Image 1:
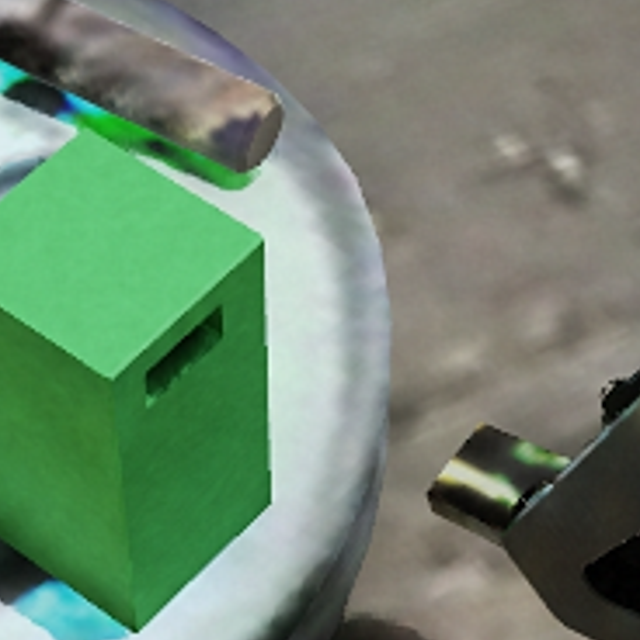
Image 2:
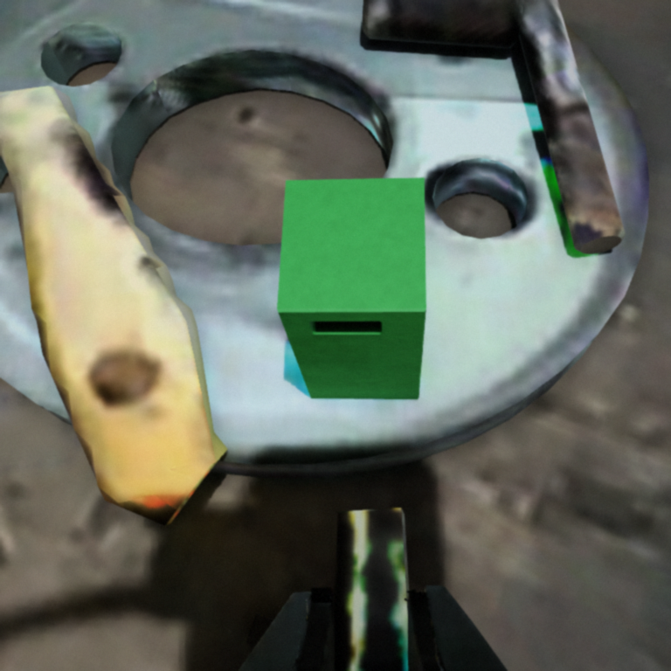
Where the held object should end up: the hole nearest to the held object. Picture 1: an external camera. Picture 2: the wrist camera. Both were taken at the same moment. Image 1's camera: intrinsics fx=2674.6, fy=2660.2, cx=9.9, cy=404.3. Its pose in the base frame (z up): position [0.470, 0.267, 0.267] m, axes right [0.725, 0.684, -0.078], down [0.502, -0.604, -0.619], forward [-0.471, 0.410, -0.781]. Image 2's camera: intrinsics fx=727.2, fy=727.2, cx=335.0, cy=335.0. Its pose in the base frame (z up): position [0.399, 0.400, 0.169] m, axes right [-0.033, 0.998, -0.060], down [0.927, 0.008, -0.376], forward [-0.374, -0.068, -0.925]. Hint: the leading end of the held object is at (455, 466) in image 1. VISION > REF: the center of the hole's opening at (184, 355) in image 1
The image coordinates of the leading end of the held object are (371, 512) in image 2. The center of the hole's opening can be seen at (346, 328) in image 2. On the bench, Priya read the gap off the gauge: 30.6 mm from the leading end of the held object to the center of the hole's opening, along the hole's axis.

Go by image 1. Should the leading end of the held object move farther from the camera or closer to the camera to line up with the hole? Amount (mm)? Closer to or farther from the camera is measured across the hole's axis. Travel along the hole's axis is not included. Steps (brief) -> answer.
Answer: Image 1: leading end at (455, 466), hole at (184, 355)
Image 2: leading end at (371, 512), hole at (346, 328)
Let g be the gap along the axis, d the offset away from image 1's camera, and s the offset downward in image 1
s ≈ -5.3 mm
In image 1 it looks 27.7 mm out along the axis: 0.9 g + 0.43 d = 27.7
In image 2 it looks 4.5 mm across the axis (right is positive): 0.57 d - 0.82 s = 4.5
Solving: g = 30.6 mm, d = 0.3 mm
Answer: 0.3 mm closer

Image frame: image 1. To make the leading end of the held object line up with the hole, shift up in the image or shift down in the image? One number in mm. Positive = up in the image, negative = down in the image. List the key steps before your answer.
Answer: Leading end at (455, 466), hole at (184, 355)
Gap along the axis ≈ 30.6 mm
Pushed straight in, it lands at (213, 312)
Its miss has a component of 52.2 px up in the image
Scale that way ≈ 9.82 px/mm
Offset = 52.2 / 9.82 = 5.3 mm
Answer: -5.3

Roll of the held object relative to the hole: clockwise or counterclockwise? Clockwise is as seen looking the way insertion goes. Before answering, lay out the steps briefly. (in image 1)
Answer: Across its leading end, its midline runs from (427, 502) to (483, 430)
Matched to the hole, that would run from (426, 498) to (484, 435)
So it's rolled about 8° counterclockwise
Answer: counterclockwise

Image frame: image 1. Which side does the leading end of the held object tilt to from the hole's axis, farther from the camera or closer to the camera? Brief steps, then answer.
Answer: If it were straight, the held object would be seen about 71° from end-on
It's seen about 63° from end-on
Its rear end leans 71 - 63 = 8° closer to the camera, so its leading end points farther from the camera
Answer: farther
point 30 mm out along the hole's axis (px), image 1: (419, 508)
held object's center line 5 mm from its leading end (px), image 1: (498, 486)
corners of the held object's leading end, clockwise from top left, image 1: (480, 419), (487, 442), (431, 513), (423, 491)
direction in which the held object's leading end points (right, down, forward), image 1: [-0.72, -0.37, 0.58]
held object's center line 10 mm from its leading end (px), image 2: (372, 582)
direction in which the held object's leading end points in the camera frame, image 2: [0.01, -0.85, 0.53]
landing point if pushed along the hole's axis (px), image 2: (374, 322)
